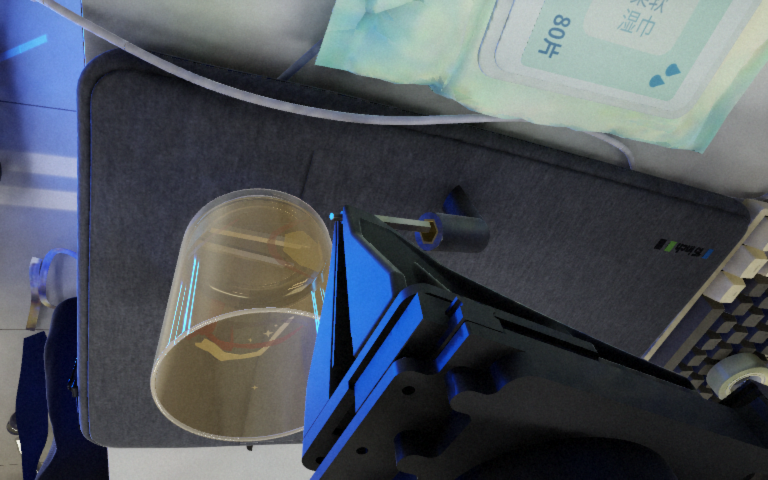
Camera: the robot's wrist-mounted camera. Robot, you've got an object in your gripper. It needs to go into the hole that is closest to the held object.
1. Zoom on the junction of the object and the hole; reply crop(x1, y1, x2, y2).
crop(370, 180, 470, 280)
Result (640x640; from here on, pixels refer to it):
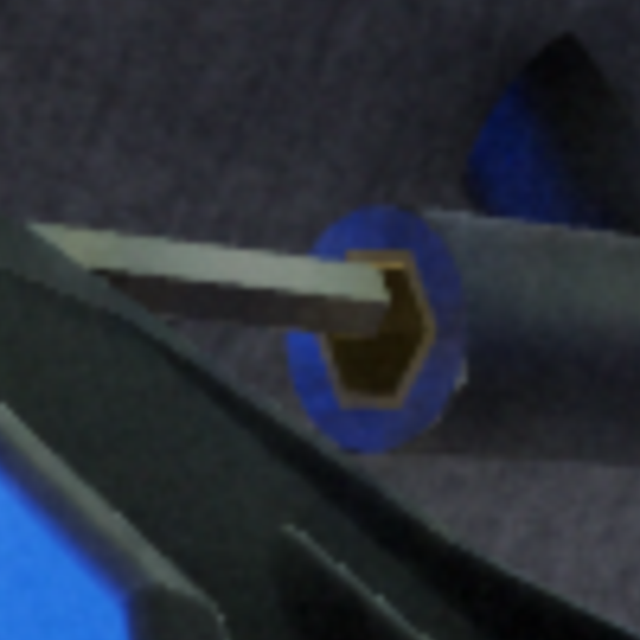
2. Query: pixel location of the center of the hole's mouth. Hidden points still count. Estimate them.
(373, 329)
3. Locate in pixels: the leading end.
(362, 301)
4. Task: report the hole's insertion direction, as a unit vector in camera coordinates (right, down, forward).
[0.75, 0.05, 0.66]
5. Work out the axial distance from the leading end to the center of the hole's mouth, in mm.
3.0
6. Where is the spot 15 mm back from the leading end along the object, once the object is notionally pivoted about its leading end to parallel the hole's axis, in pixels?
(200, 286)
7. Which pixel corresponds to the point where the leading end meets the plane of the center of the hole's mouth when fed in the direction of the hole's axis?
(393, 304)
